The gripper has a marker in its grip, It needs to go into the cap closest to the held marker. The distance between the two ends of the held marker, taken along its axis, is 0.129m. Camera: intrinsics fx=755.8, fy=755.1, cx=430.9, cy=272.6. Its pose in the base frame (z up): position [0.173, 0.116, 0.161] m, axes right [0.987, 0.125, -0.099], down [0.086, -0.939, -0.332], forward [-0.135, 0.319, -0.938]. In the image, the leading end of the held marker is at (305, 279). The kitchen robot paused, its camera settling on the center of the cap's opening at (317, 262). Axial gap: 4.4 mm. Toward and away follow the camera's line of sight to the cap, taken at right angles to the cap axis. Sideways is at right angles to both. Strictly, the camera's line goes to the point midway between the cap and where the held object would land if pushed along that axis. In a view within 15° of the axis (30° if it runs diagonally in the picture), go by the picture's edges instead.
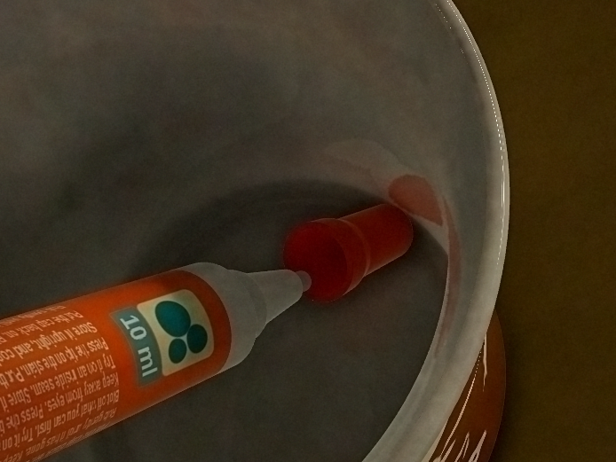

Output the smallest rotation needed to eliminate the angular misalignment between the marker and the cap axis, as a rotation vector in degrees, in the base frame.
[3, -1, 1]
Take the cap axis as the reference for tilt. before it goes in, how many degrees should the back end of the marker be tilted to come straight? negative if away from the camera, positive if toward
-2°
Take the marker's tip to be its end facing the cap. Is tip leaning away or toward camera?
away
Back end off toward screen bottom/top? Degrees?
Toward screen top, 3°
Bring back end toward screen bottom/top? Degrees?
Toward screen bottom, 3°
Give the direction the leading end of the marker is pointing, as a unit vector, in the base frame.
[0.28, 0.53, -0.80]
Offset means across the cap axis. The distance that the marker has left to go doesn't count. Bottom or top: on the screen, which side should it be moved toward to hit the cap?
top
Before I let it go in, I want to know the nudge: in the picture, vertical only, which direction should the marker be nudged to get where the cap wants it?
Up
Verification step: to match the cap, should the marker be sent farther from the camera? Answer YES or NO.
NO
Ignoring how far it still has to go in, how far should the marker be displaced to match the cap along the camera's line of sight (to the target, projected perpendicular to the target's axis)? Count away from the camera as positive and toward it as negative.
-0.8 mm
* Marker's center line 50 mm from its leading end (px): (71, 369)
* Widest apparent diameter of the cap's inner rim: 69 px
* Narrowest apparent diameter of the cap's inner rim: 55 px
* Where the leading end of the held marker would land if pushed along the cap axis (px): (318, 273)
